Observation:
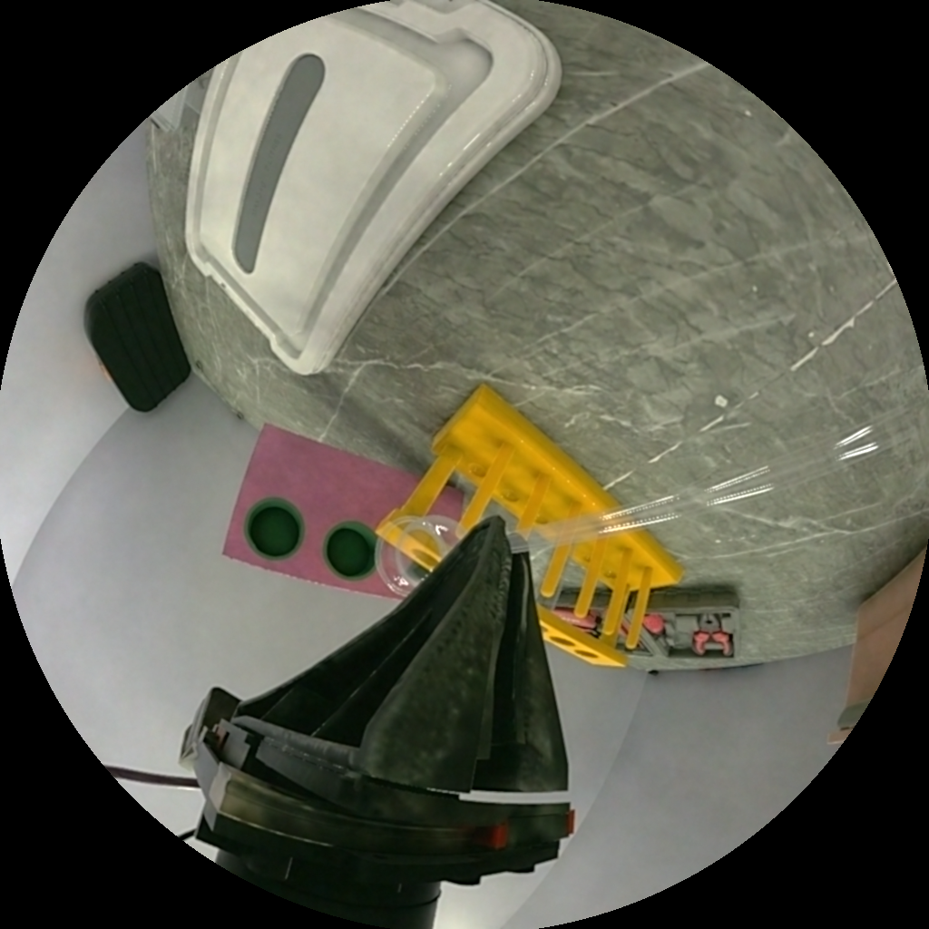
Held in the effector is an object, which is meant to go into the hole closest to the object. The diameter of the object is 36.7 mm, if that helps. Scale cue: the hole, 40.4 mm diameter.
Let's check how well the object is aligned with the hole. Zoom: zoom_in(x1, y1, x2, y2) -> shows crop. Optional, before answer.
zoom_in(210, 369, 770, 929)
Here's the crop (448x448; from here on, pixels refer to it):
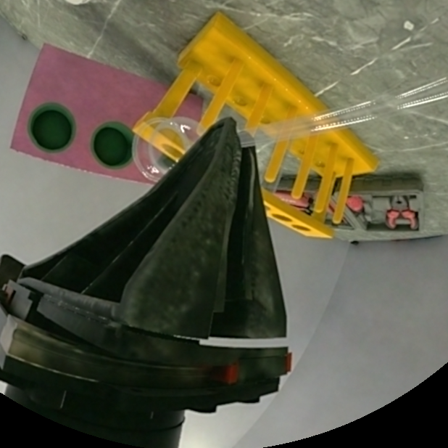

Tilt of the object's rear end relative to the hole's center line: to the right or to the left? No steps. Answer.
Right

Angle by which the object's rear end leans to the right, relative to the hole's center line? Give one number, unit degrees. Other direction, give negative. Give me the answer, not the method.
7

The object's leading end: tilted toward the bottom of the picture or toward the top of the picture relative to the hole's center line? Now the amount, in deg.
1 degree down

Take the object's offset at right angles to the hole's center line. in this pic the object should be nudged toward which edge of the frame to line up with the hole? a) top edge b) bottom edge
a

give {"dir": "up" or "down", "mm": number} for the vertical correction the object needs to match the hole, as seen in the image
{"dir": "up", "mm": 8}
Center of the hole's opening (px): (114, 145)
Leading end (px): (161, 150)
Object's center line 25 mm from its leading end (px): (187, 146)
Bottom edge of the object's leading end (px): (161, 182)
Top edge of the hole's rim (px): (115, 124)
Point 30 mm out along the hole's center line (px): (122, 143)
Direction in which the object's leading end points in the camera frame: [-0.63, 0.29, 0.72]

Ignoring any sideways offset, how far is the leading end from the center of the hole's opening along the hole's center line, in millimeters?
Can't tell exactly when looking along the axis: roughly 100 to 126 mm. A side view would settle it.
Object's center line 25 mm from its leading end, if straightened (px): (182, 147)
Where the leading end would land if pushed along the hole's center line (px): (117, 154)
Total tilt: 7 degrees
